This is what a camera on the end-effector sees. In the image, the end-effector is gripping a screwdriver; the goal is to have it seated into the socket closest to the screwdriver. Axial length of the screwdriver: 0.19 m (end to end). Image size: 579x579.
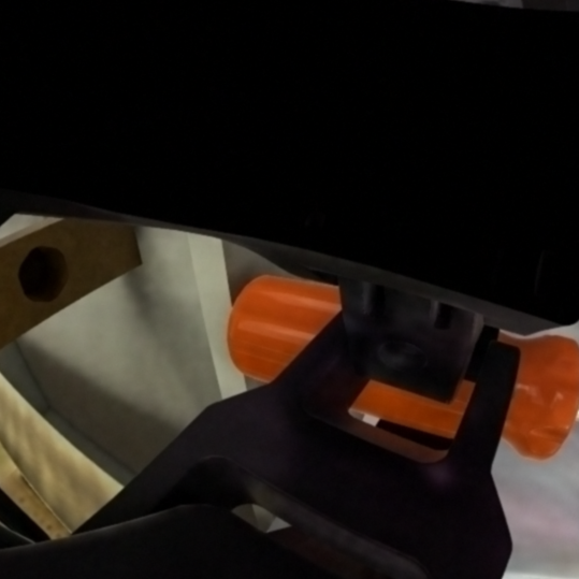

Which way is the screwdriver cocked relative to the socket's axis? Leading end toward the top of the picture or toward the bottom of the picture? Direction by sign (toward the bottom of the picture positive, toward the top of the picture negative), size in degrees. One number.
-1

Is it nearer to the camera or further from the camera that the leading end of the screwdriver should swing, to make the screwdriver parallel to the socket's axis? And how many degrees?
nearer, 1 degree

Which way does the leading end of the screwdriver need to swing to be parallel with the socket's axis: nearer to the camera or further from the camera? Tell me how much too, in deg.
nearer, 1 degree

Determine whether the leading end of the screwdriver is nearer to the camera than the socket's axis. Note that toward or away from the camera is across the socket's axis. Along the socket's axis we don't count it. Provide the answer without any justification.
no

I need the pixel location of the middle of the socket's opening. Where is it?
[44, 274]

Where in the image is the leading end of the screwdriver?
[251, 323]

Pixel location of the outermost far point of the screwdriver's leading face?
[273, 328]

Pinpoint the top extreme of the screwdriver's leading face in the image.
[263, 278]

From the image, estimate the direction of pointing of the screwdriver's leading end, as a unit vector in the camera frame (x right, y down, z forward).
[-0.87, -0.22, 0.45]

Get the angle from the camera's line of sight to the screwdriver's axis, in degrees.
58 degrees

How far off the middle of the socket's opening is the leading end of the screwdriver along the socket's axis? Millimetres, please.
144.0 mm

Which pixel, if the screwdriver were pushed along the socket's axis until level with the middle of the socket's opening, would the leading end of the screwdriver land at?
[46, 275]

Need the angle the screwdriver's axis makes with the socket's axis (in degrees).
2 degrees
